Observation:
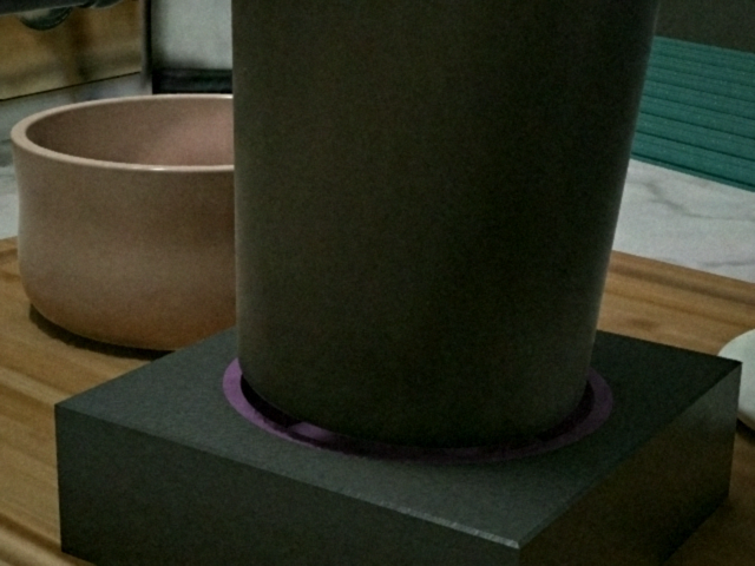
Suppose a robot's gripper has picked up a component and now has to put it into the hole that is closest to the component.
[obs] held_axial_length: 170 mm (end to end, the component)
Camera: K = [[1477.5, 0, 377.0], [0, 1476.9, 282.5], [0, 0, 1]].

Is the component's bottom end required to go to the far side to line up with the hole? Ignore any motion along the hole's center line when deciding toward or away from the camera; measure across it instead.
Yes
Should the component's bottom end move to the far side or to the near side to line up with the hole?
Far side
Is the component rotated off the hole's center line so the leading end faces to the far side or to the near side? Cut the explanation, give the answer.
Far side
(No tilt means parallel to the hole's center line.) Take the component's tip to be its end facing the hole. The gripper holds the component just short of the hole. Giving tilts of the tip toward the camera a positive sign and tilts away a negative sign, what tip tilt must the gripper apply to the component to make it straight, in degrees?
+3.5°
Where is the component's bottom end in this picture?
[409, 372]
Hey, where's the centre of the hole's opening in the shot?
[416, 383]
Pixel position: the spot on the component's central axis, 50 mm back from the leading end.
[428, 141]
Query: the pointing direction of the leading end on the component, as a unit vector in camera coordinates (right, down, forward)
[-0.07, 0.93, 0.36]
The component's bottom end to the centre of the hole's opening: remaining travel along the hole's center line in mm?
4.2 mm
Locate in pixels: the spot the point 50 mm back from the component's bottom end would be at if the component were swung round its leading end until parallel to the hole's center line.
[416, 137]
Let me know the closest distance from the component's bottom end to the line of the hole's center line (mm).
5.1 mm
